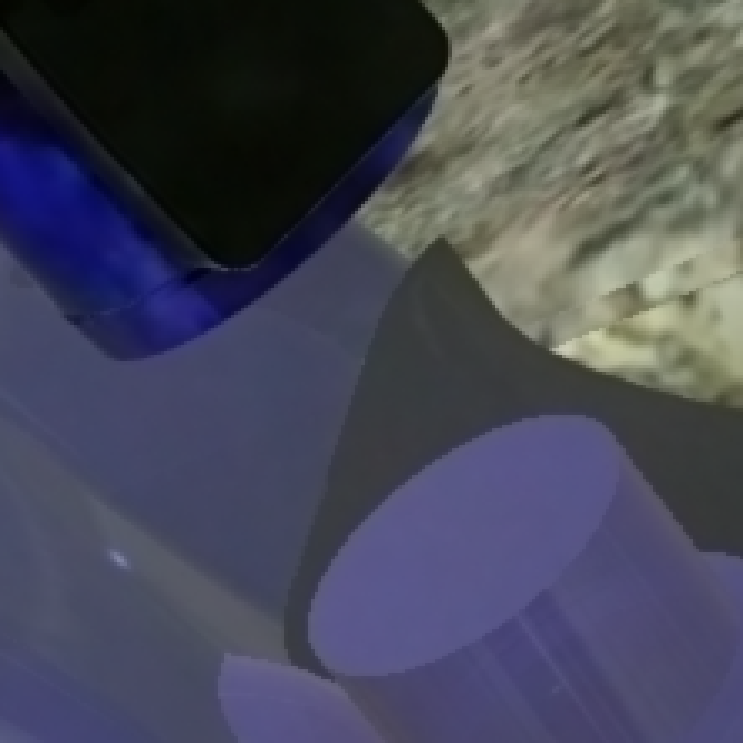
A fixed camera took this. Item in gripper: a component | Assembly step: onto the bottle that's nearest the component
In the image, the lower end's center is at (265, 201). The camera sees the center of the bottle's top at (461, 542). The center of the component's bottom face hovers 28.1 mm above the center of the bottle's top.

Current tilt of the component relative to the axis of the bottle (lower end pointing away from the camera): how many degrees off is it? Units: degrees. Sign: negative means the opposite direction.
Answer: -4
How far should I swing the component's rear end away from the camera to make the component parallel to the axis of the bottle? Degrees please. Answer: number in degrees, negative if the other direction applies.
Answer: -4
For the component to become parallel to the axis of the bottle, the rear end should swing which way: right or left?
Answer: right
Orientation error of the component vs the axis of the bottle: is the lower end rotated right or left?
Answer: right
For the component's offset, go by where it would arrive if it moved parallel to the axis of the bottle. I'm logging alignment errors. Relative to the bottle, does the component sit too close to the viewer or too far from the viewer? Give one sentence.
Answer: It sits too far from the viewer.
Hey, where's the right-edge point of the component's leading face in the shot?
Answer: (435, 50)
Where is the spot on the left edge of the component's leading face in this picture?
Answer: (96, 350)
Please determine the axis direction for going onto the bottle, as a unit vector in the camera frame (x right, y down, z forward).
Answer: [0.58, 0.71, 0.40]
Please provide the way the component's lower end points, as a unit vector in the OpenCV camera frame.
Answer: [0.65, 0.69, 0.33]
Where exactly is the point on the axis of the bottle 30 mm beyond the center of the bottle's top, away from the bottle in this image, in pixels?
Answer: (219, 227)
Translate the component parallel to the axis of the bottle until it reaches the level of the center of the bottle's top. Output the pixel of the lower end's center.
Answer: (487, 495)
